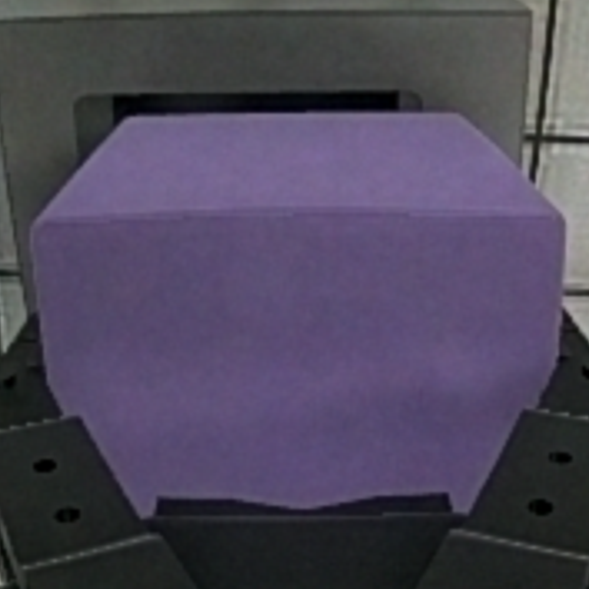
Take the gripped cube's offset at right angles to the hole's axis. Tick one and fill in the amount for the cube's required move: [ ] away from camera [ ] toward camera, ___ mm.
Toward camera, 2.6 mm
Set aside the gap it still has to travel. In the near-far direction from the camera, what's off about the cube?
It's too far from the camera.
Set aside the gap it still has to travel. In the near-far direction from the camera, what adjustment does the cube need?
Move it nearer the camera.
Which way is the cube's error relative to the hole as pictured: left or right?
Right
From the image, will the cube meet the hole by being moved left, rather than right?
Yes
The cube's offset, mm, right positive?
9.9 mm
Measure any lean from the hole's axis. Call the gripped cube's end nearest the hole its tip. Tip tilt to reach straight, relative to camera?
7° toward the camera.
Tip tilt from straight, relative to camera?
7° away from the camera.
